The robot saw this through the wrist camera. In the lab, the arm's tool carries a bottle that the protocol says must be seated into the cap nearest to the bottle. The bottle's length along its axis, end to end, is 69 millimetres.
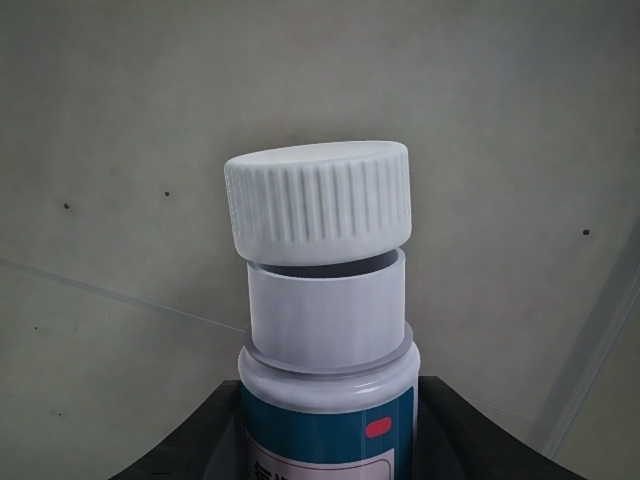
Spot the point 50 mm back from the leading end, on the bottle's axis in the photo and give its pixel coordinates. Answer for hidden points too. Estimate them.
[332, 471]
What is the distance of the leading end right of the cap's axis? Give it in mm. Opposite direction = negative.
0.2
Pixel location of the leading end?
[325, 254]
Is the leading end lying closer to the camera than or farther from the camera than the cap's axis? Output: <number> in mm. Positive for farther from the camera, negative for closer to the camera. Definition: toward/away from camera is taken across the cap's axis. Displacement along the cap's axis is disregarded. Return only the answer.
-5.1
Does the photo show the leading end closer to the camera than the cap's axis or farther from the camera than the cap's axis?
Closer
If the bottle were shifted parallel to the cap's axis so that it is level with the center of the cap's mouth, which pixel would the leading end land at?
[324, 245]
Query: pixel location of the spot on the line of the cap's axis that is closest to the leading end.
[324, 247]
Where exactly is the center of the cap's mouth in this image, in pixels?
[323, 238]
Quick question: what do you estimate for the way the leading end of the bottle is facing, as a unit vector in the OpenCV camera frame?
[-0.03, -0.97, -0.25]
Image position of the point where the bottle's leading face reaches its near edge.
[328, 280]
